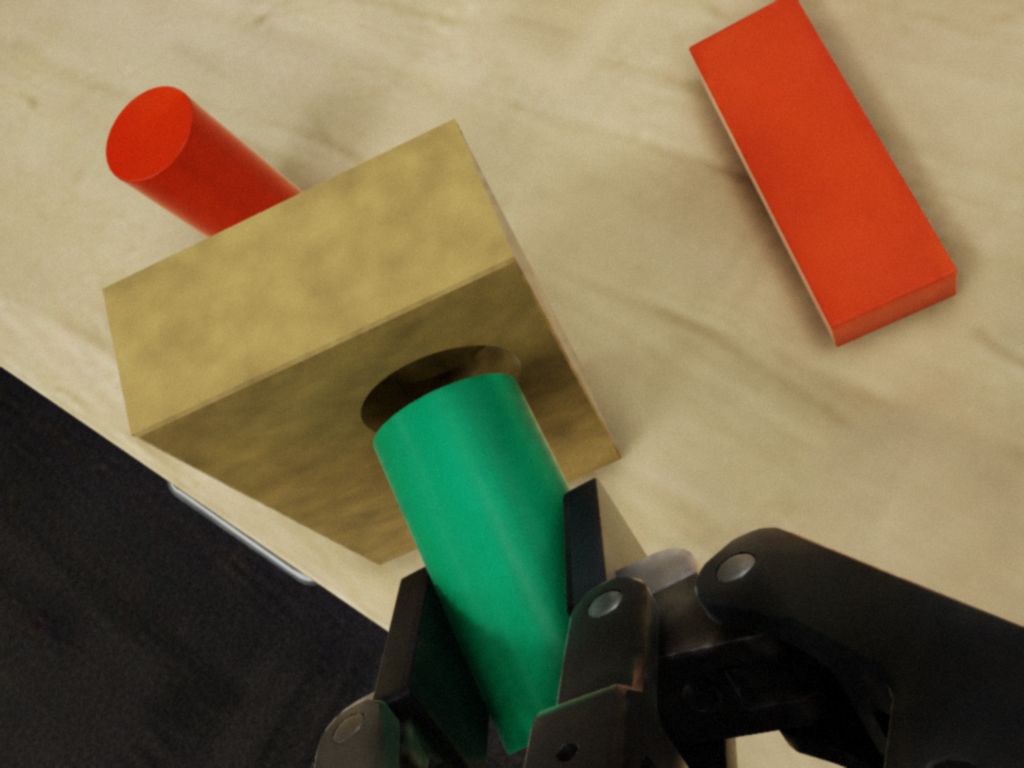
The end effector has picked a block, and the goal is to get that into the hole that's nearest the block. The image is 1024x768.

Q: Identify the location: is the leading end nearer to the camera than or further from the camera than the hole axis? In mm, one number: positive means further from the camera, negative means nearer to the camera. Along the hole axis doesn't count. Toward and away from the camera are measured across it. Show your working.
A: Leading end at (445, 413), hole at (442, 393)
Gap along the axis ≈ 4.1 mm
Pushed straight in, it lands at (438, 395)
Its miss has a component of 0.4 px further from the camera
Scale that way ≈ 2.37 px/mm
Offset = 0.4 / 2.37 = 0.2 mm
Answer: 0.2
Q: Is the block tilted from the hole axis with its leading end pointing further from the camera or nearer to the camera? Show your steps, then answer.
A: Leading end at (445, 413)
30 mm back along its center line: (512, 558)
If it were straight, that would be at (497, 559)
The difference has a component of 5.9 px further from the camera
At about 1.64 px/mm, that's 5.9 / 1.64 = 3.6 mm
Its rear end leans asin(3.6 / 30) = 7° that way, so its leading end points nearer to the camera
Answer: Nearer
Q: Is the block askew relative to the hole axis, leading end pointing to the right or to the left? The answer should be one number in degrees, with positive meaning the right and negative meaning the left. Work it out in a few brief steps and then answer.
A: Leading end at (445, 413)
30 mm back along its center line: (512, 558)
If it were straight, that would be at (497, 559)
The difference has a component of 14.6 px to the right
At about 5.69 px/mm, that's 14.6 / 5.69 = 2.6 mm
Its rear end leans asin(2.6 / 30) = 5° that way, so its leading end points to the left
Answer: -5
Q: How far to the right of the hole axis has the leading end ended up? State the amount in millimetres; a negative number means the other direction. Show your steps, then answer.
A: Leading end at (445, 413), hole at (442, 393)
Gap along the axis ≈ 4.1 mm
Pushed straight in, it lands at (438, 395)
Its miss has a component of 4.0 px to the left
Scale that way ≈ 5.3 px/mm
Offset = 4.0 / 5.3 = 0.8 mm
Answer: -0.8
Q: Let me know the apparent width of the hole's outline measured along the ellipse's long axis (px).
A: 168
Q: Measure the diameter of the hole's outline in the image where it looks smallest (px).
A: 75
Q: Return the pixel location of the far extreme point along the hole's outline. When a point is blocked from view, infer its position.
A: (454, 426)
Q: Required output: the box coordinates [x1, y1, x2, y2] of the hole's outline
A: [361, 345, 520, 436]
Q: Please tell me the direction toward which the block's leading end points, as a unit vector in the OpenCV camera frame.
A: [-0.42, -0.85, 0.32]
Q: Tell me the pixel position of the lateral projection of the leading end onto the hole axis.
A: (448, 411)
